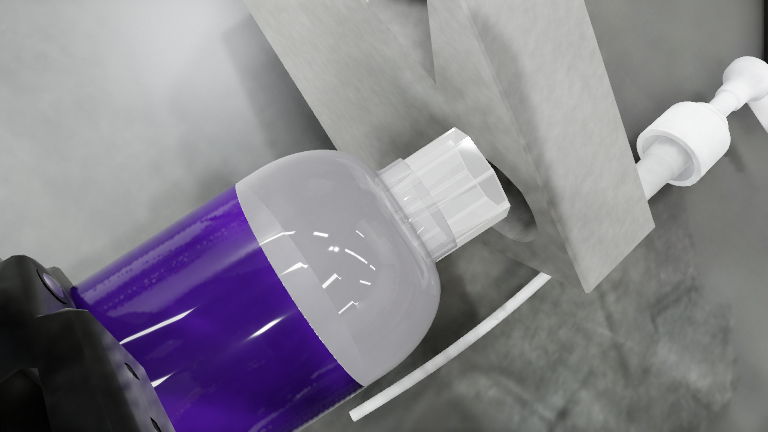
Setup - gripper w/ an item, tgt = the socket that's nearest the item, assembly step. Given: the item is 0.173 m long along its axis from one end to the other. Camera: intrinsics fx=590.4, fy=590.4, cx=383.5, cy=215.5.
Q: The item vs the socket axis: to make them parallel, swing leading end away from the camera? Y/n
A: Yes
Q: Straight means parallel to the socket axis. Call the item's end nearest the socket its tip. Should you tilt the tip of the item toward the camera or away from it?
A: away
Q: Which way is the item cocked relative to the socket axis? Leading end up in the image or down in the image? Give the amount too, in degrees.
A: 8° down
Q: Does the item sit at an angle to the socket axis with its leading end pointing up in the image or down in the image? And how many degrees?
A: 8° down
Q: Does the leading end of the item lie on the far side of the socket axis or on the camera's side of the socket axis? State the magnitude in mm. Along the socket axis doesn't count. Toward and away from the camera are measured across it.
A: 11.4 mm to the camera's side
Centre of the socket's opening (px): [491, 196]
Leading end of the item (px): [479, 170]
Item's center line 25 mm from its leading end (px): [375, 237]
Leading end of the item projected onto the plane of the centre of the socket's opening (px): [489, 161]
